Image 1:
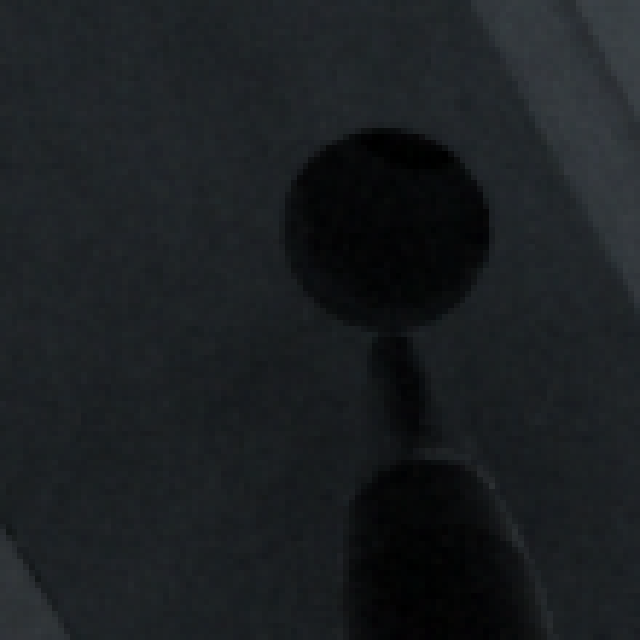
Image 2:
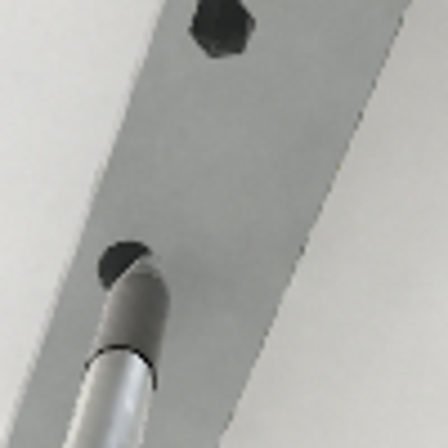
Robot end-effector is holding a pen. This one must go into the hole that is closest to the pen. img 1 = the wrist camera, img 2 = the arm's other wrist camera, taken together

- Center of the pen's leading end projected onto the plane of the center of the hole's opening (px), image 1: (394, 333)
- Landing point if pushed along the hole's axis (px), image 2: (152, 250)
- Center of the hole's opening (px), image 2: (129, 271)
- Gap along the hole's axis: 3.9 mm
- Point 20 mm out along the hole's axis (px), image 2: (117, 325)
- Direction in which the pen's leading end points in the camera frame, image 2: [0.01, -0.38, 0.92]
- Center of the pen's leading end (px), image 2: (150, 259)
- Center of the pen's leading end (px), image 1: (390, 352)
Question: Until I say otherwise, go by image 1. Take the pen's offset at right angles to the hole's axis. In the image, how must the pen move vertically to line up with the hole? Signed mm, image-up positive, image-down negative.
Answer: +5.1 mm
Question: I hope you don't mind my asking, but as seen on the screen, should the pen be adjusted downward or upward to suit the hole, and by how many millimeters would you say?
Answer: Upward, 5.1 mm
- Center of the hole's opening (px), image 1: (386, 231)
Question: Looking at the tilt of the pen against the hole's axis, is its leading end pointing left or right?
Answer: Left
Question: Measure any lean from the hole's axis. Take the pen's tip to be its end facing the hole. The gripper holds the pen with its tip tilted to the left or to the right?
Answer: The tip is tilted to the left.
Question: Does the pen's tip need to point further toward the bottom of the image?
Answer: Yes
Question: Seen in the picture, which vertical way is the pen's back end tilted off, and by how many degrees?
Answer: Down, 9°
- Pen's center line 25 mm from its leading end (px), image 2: (140, 297)
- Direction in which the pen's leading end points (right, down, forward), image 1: [-0.18, -0.42, 0.89]
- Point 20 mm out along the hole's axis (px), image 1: (362, 332)
